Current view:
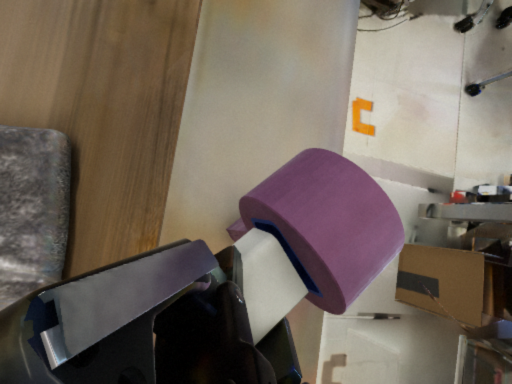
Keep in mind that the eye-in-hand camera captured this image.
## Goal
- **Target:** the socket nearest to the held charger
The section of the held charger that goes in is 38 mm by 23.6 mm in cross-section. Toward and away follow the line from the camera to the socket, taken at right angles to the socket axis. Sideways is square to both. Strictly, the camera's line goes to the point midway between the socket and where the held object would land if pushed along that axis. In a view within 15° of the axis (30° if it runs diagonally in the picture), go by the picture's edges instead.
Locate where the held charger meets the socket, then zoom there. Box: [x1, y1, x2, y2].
[200, 180, 350, 330]
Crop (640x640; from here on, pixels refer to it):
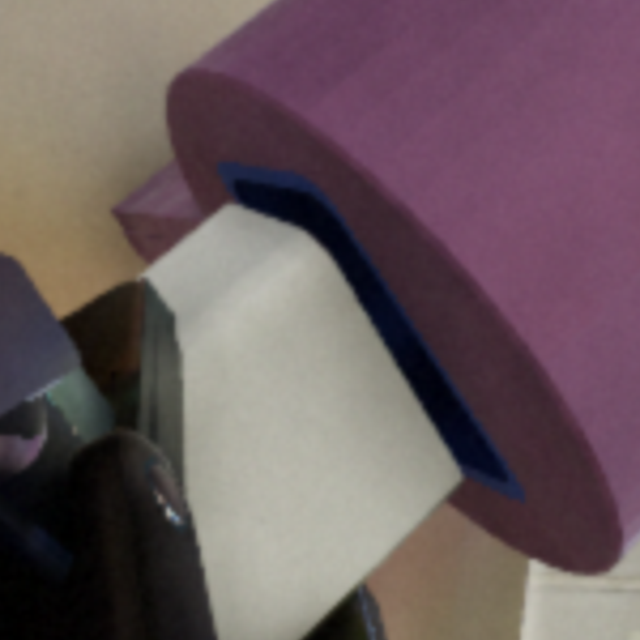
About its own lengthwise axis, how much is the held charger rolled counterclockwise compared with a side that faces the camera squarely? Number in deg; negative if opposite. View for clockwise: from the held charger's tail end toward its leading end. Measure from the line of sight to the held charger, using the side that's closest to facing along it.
-30.9
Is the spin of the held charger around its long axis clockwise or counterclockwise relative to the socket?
clockwise
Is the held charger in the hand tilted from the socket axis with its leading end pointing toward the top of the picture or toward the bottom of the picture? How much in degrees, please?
0.4° down
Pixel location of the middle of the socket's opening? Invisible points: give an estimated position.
(364, 326)
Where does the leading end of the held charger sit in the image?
(348, 337)
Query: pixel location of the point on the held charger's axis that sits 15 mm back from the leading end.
(251, 424)
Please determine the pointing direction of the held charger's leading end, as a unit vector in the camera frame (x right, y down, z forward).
[0.75, -0.58, 0.31]
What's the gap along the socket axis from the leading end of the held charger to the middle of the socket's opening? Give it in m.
0.0024 m
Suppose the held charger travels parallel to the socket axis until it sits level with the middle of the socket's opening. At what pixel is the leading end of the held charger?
(363, 324)
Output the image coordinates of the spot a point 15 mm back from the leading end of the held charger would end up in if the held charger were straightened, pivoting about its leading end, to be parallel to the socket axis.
(251, 425)
